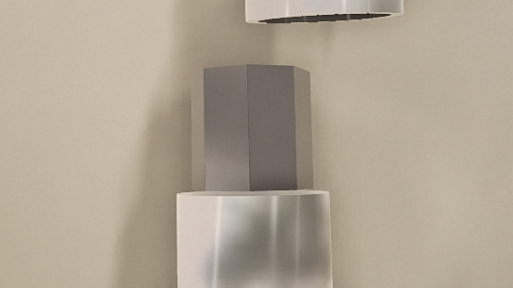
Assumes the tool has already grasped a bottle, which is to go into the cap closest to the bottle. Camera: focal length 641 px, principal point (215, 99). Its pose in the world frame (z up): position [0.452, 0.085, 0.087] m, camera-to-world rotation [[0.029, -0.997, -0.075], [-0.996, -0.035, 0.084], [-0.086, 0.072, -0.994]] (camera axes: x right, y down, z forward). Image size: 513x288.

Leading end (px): (249, 73)
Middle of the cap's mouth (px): (323, 18)
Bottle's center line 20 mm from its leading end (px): (252, 193)
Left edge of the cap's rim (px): (257, 21)
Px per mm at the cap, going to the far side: 0.5
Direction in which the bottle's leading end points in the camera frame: [-0.02, -0.99, 0.11]
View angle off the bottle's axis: 82 deg
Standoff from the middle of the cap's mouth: 8.5 mm
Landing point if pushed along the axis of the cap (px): (247, 22)
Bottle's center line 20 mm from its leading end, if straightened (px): (254, 191)
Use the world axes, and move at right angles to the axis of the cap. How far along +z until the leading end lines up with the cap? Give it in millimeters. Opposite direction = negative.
2.1
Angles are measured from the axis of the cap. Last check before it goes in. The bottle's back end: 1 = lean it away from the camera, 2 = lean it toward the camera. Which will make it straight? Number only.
1
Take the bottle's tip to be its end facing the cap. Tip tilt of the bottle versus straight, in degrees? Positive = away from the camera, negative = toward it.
+10°
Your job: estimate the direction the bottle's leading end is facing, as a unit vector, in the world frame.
[0.98, 0.06, -0.17]
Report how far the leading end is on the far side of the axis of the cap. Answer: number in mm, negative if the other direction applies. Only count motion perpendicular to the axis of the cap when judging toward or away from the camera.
1.8
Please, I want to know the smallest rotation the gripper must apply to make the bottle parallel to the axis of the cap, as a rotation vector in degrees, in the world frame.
[1, -10, 1]
